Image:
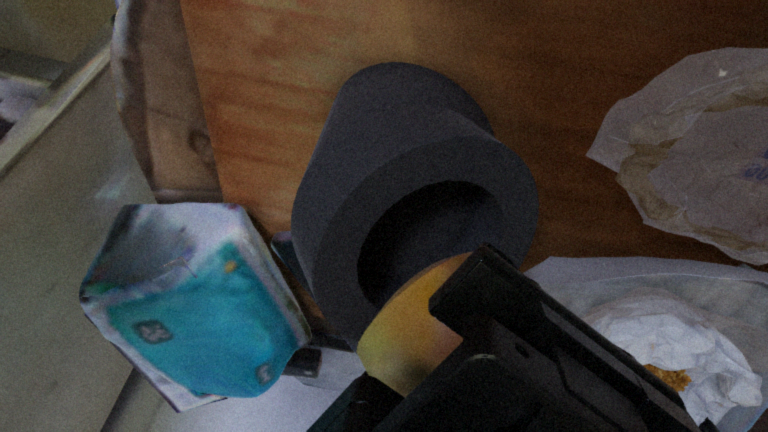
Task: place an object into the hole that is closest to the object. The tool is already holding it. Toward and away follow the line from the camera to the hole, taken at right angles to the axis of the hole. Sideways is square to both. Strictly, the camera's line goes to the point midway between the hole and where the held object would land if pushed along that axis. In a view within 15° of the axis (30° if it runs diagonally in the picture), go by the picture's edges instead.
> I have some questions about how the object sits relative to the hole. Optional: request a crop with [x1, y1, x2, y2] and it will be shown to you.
[260, 72, 620, 432]
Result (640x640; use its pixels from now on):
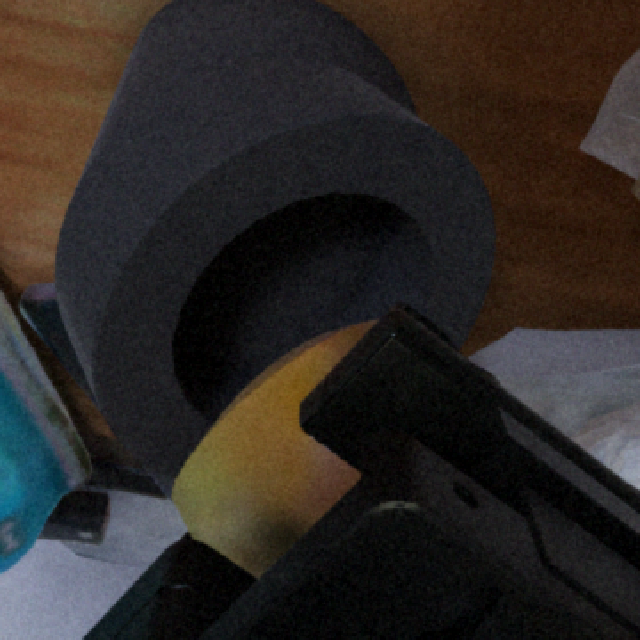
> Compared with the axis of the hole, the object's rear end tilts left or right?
right
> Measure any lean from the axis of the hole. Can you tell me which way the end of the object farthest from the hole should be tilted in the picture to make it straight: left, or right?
Left
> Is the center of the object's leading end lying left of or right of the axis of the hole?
left
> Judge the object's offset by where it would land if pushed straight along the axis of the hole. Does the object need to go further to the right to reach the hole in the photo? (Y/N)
Y
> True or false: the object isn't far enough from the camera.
False
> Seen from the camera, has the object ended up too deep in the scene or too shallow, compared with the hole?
Too deep
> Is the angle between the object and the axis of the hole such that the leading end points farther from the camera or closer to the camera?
closer
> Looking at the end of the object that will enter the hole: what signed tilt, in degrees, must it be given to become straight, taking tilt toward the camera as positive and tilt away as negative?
-23.0°
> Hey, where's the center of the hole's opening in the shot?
[309, 321]
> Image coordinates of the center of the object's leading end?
[278, 404]
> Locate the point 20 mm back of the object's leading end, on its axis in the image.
[337, 473]
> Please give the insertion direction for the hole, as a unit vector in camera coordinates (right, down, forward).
[-0.38, -0.51, 0.77]
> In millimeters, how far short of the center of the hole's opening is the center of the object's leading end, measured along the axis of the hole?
10.5 mm
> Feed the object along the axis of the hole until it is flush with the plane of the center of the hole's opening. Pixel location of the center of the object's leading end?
[258, 375]
